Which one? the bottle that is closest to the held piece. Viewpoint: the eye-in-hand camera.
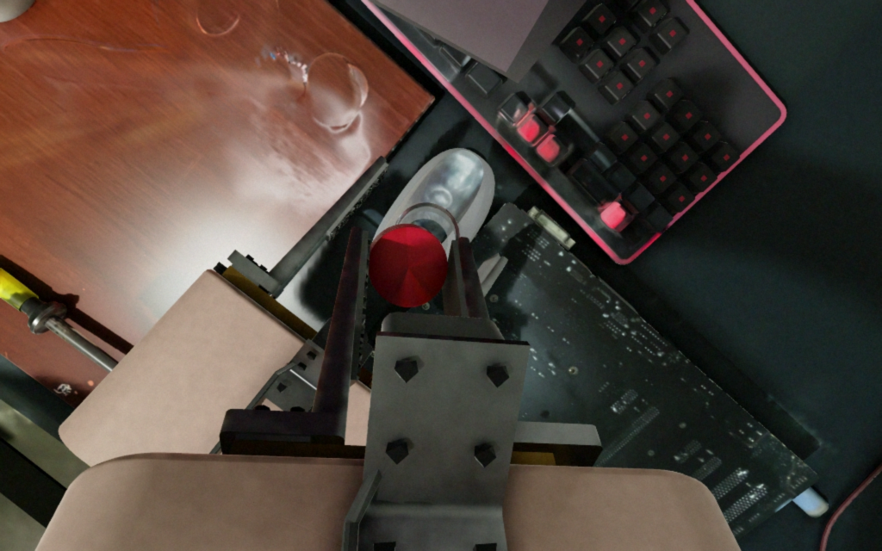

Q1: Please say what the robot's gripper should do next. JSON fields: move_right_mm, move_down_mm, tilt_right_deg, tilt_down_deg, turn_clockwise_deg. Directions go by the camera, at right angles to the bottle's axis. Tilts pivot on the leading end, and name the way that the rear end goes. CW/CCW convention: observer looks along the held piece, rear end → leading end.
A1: {"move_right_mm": 7.1, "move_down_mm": -7.1, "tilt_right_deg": -8, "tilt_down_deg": 4, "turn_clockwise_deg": 0}
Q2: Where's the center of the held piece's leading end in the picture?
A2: [405, 261]
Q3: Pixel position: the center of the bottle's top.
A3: [424, 242]
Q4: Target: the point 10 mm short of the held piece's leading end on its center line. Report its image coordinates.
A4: [407, 265]
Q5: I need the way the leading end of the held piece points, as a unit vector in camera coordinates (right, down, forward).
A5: [-0.12, -0.14, 0.98]
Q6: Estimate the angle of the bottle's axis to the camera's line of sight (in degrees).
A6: 9°
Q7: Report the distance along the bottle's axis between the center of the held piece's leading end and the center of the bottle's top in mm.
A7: Unclear when looking along the axis: probably 0 to 13 mm. A look from the side would help.
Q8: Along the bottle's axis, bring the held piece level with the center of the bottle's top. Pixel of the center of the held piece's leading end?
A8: [406, 259]
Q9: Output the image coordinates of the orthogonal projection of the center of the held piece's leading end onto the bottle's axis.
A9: [423, 244]
